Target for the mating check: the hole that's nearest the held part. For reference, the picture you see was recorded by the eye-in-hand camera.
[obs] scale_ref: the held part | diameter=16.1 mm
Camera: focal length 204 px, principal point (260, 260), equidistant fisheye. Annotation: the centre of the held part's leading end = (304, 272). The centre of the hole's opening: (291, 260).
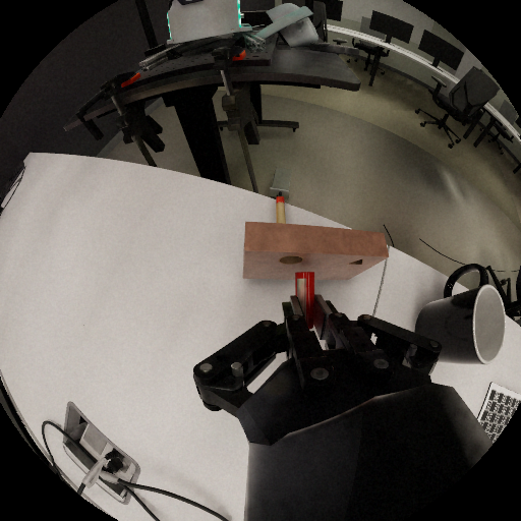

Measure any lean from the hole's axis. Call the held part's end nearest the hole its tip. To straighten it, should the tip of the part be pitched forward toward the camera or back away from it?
The tip should be pitched back away from the camera.

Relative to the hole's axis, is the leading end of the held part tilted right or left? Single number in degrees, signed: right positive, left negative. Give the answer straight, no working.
2

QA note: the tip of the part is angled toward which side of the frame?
Right

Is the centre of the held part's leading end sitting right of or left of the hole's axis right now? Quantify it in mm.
10.2 mm right

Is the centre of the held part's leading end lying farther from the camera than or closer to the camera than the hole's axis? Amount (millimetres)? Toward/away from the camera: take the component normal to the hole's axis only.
Hard to tell from this view: somewhere between 4.0 mm farther and 14.0 mm farther. I'd look again from closer, or from another side.
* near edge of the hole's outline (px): (290, 256)
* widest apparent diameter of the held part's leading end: 20 px
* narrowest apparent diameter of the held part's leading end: 0 px
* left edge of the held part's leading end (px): (294, 272)
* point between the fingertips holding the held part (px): (303, 305)
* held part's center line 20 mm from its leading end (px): (304, 296)
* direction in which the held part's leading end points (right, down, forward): [-0.01, -1.00, 0.08]
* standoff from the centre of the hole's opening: 7.1 mm
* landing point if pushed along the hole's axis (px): (304, 263)
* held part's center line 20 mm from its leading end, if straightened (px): (306, 296)
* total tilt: 15 degrees
